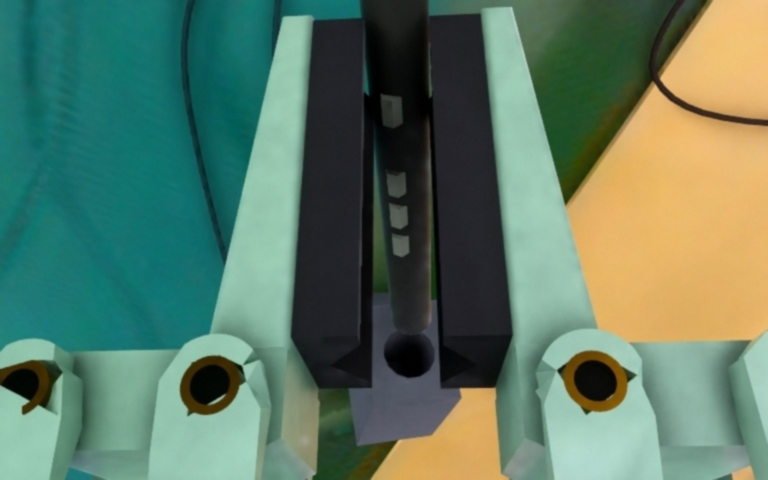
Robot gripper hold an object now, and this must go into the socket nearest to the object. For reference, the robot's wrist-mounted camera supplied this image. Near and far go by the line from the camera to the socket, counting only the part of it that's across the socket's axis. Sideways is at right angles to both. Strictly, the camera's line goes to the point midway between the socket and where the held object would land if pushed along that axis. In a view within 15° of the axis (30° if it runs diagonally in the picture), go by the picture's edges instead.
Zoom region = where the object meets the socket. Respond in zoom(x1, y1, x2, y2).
zoom(350, 220, 530, 400)
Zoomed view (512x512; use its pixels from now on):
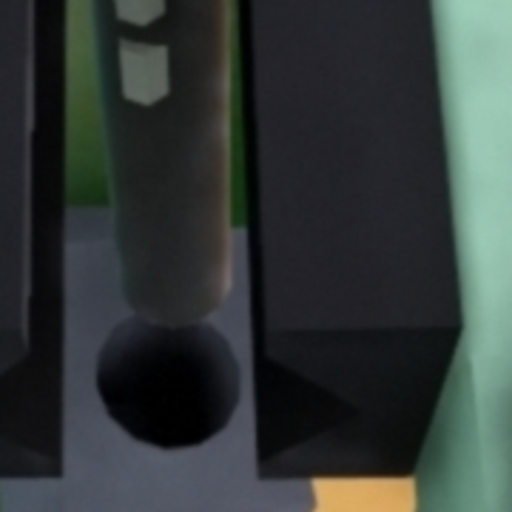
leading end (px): (175, 284)
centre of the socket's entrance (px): (168, 376)
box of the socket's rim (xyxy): [96, 308, 240, 448]
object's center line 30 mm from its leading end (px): (164, 90)
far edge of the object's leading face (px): (196, 239)
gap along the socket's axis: 23.3 mm
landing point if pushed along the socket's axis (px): (135, 374)
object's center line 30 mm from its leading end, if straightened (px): (241, 131)
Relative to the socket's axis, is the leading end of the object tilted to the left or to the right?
right
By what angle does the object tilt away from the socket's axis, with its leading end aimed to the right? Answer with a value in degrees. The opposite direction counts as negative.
13
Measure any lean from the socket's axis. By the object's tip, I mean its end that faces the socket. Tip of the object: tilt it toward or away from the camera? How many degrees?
Away, 2°
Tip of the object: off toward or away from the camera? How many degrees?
Toward, 2°
